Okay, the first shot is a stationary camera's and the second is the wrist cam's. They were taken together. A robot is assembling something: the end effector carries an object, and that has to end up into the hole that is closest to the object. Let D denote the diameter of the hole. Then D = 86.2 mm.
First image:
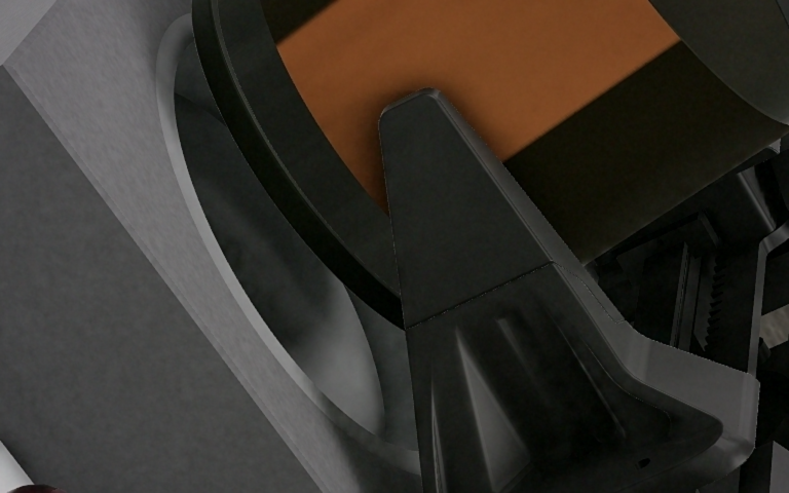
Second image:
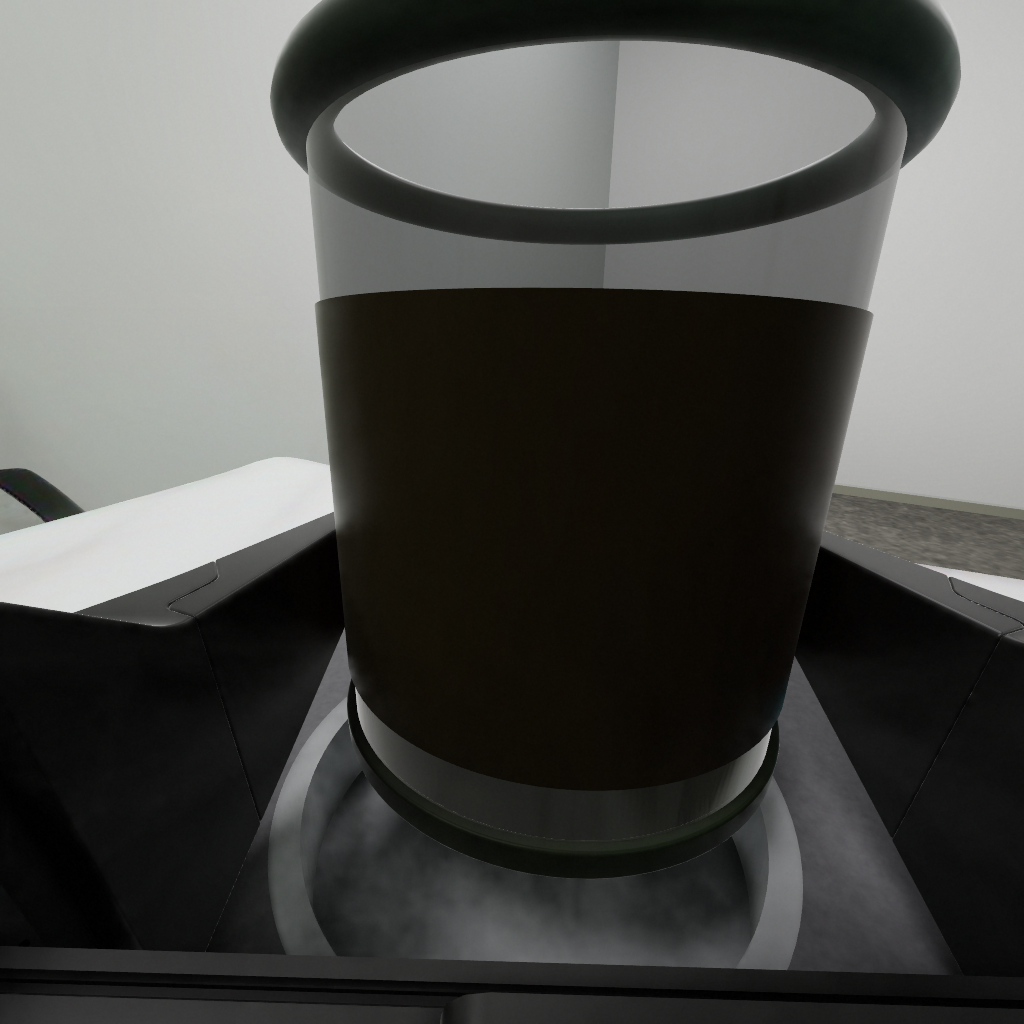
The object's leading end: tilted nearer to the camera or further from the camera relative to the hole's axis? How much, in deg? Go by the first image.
0.2 degrees further
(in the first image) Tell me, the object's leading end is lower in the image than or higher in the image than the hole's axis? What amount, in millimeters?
11.4 mm higher
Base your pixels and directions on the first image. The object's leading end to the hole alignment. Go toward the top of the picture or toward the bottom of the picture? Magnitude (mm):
11.4 mm down
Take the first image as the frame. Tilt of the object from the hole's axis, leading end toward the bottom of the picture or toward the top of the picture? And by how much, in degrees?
3.8 degrees down
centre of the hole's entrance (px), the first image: [323, 240]
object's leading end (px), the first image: [343, 154]
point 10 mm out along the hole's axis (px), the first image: [367, 213]
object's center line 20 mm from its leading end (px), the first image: [428, 93]
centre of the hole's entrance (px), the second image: [531, 771]
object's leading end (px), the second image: [555, 690]
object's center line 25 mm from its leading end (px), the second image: [562, 581]
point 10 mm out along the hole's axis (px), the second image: [532, 732]
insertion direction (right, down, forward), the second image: [-0.01, 0.94, 0.35]
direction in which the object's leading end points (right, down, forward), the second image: [-0.03, 0.96, 0.29]
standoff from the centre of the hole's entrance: 11.4 mm
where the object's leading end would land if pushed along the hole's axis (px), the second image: [553, 732]
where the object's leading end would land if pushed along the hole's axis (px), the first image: [294, 184]
